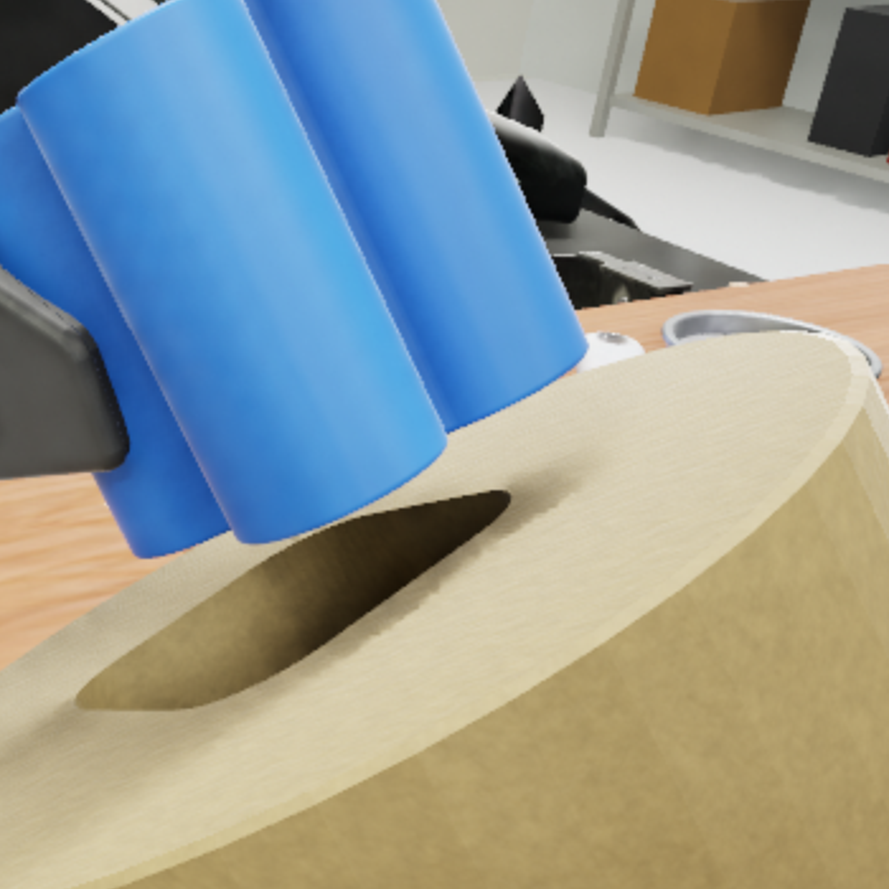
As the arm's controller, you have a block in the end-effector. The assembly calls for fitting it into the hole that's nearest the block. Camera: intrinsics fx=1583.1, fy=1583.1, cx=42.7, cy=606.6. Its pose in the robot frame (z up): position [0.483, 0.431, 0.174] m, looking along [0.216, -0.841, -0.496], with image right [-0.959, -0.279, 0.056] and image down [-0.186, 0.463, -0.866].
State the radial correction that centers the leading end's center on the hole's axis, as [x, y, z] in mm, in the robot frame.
[9.9, 0.5, -7.3]
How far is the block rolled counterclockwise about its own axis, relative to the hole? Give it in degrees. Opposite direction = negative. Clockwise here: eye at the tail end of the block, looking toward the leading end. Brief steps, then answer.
Across its leading end, its midline runs from (201, 554) to (485, 365)
Matched to the hole, that would run from (198, 554) to (489, 364)
So it's rolled about 2° counterclockwise
So: 2
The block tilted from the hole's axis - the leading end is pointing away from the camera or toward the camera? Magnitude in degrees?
Away, 2 degrees
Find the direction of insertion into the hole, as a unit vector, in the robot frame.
[-0.60, 0.14, -0.79]
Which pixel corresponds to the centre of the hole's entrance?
(280, 602)
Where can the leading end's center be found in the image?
(350, 455)
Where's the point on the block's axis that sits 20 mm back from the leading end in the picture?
(252, 252)
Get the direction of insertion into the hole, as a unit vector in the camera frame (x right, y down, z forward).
[0.49, 0.86, 0.15]
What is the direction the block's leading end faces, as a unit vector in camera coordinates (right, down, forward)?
[0.46, 0.87, 0.19]
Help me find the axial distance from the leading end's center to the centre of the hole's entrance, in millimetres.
9.8 mm
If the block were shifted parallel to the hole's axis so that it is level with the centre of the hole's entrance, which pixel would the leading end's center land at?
(400, 549)
